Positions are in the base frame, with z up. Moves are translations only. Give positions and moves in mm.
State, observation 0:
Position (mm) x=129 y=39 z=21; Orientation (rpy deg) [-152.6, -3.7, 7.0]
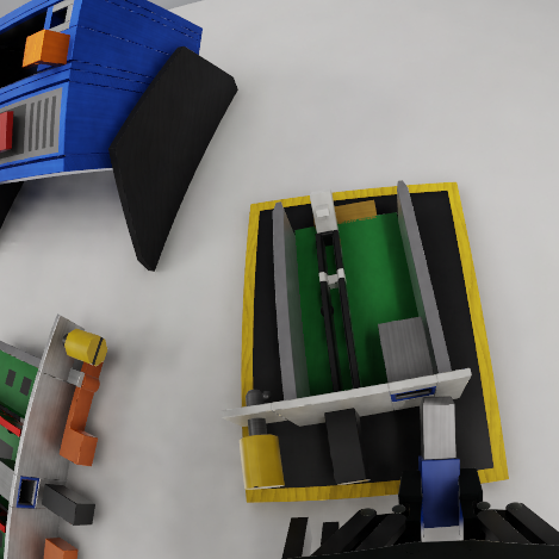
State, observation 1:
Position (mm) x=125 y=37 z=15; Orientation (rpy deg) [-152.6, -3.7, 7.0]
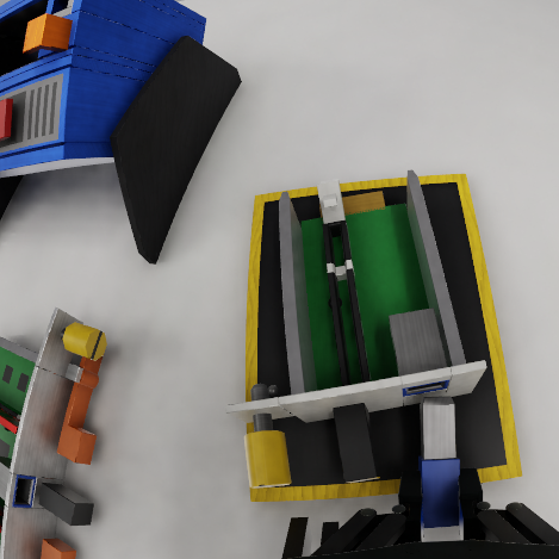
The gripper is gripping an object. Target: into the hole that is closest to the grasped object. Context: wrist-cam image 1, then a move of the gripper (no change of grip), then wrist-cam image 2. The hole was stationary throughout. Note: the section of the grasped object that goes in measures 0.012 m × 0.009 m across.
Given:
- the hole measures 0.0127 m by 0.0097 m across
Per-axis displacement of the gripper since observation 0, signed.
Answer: x=-4 y=-2 z=-6
